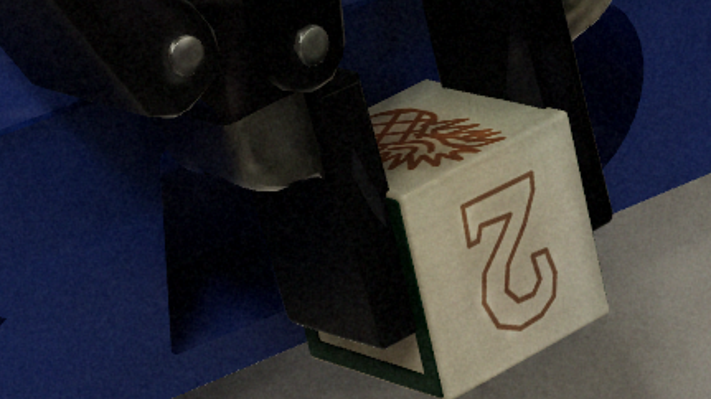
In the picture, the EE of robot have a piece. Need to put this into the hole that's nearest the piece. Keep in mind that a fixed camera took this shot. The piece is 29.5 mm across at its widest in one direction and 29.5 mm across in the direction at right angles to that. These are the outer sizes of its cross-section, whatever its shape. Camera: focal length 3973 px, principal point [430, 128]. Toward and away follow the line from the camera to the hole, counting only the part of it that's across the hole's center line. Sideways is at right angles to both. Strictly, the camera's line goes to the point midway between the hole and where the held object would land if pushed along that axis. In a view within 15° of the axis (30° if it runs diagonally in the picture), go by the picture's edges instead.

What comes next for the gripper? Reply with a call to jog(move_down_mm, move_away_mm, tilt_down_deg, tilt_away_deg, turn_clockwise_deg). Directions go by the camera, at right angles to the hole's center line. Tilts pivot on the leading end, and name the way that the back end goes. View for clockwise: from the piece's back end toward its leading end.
jog(7.5, -10.0, 8, 7, 5)

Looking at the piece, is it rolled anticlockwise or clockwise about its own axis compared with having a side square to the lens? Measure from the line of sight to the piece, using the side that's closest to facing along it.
Anticlockwise
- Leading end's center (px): [368, 217]
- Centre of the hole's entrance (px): [256, 220]
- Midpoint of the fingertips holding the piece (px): [455, 277]
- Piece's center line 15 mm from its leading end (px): [438, 236]
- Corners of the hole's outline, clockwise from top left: [159, 153], [340, 85], [347, 284], [171, 356]
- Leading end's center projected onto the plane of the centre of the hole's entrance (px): [329, 196]
